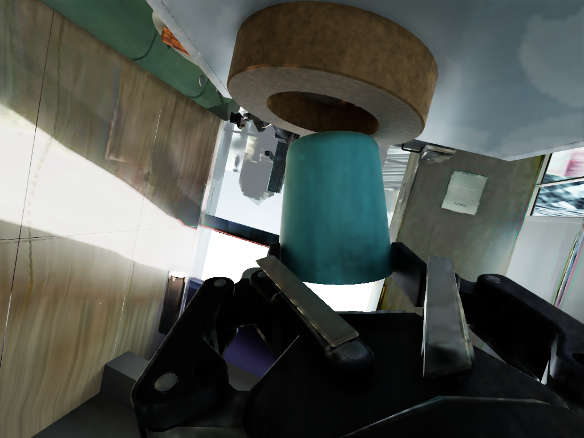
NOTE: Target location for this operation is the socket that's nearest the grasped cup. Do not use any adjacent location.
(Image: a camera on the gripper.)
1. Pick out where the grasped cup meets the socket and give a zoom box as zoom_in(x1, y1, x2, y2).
zoom_in(170, 0, 490, 320)
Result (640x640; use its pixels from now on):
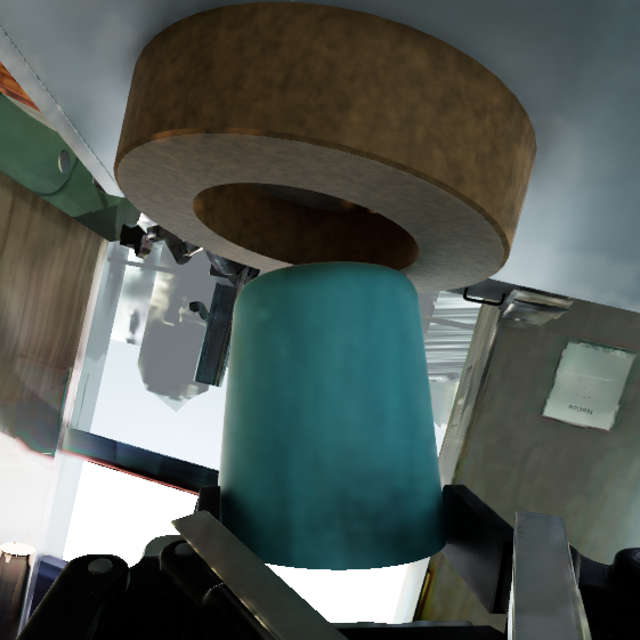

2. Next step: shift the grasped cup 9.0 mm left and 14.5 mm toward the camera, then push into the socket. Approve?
Not yet. Tilt the grasped cup's tail end 15 degrees left, pivoting on its leading end. Then make that move, and slide it straight in.

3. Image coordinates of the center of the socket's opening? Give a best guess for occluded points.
(303, 236)

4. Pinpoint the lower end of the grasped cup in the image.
(323, 277)

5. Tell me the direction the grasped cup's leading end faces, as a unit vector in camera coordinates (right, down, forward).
[-0.03, -1.00, -0.09]

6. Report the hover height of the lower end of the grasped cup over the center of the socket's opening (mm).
6.6

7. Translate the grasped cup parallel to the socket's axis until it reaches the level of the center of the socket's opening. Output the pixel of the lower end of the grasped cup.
(328, 256)

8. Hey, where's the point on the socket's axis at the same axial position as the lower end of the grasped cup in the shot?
(298, 258)
